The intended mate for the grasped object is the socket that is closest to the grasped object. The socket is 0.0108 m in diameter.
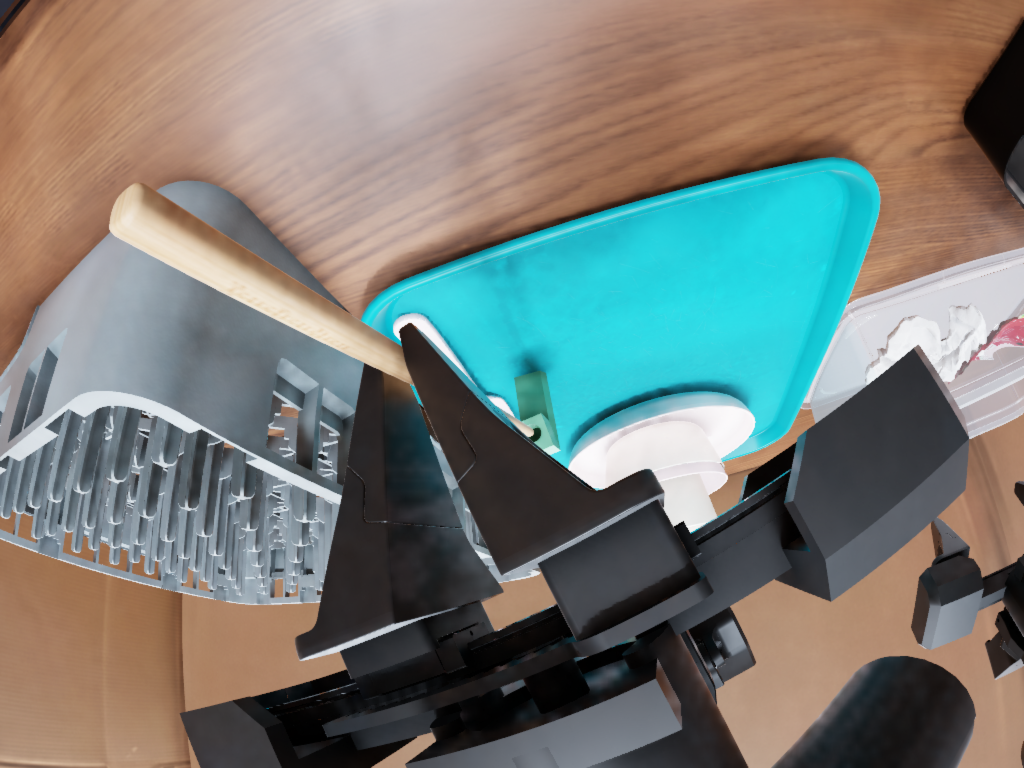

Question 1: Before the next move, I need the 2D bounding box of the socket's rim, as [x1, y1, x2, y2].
[523, 423, 541, 442]
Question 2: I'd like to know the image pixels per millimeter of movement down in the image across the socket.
1.7
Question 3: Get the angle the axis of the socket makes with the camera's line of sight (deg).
15
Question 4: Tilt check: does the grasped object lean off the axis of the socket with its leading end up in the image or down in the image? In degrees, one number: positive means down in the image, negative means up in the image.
-2
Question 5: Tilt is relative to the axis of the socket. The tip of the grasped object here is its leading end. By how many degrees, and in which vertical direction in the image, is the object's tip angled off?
2° up
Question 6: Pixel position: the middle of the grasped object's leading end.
x=529, y=432
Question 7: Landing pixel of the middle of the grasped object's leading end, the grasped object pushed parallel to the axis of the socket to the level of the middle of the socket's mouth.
x=534, y=435
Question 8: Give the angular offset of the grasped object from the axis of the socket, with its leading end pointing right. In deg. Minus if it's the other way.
0
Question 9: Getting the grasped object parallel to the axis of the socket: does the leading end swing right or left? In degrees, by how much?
0°
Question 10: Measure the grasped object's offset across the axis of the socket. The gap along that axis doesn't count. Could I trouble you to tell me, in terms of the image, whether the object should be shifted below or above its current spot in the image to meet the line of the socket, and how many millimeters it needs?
Above, 1.5 mm
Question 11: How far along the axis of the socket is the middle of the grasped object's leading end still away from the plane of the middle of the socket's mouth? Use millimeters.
Unclear from nearly end-on: about 5 to 34 mm. A side view would settle it.
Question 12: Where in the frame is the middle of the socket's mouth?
x=532, y=433
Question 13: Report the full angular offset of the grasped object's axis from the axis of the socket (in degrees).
2
